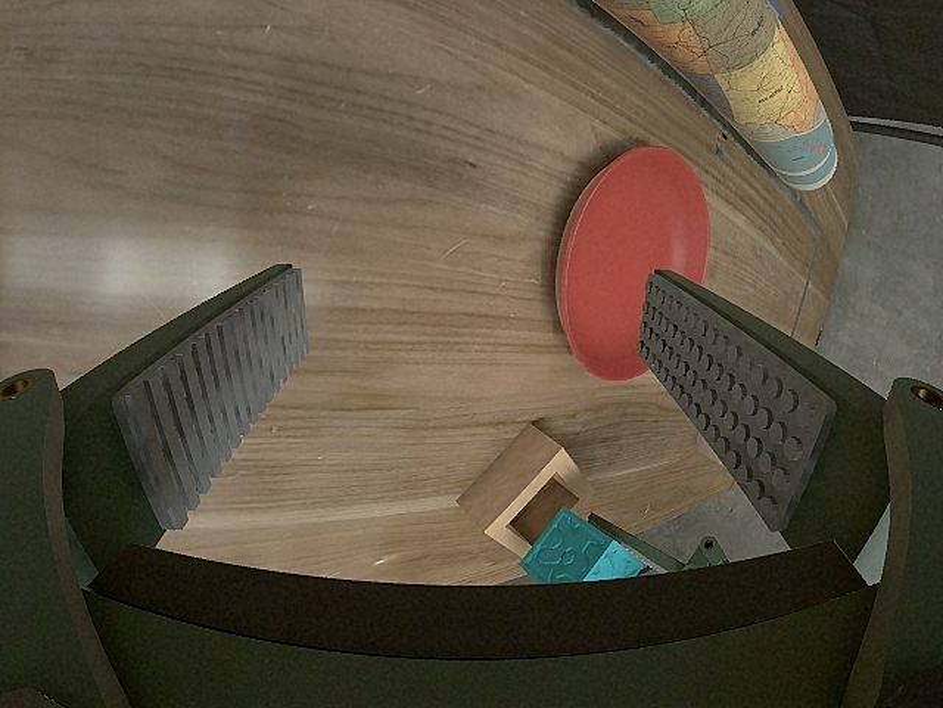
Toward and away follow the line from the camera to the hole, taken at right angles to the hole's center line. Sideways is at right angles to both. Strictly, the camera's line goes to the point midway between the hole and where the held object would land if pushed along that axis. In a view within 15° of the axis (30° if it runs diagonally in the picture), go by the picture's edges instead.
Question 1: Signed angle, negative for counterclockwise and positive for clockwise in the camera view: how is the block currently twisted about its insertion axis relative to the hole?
-4°
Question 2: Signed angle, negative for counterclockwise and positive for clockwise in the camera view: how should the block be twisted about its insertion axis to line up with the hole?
4°
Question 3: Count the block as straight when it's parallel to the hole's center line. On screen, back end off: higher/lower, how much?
Higher, 3°
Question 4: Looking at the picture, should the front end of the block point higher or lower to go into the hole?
higher
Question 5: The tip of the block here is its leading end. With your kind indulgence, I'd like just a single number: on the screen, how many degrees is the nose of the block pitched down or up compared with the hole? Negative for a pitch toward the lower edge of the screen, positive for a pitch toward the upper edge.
-3°
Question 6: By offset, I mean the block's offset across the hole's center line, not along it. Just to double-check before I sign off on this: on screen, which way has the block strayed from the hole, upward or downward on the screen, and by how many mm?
Downward, 11.8 mm
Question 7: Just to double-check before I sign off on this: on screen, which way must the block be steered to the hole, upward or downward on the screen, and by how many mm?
Upward, 11.8 mm
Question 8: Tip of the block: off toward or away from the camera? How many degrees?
Away, 12°
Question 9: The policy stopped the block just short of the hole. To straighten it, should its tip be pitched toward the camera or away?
Its tip should be pitched toward the camera.
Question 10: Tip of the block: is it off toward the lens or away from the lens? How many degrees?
Away from the lens, 12°
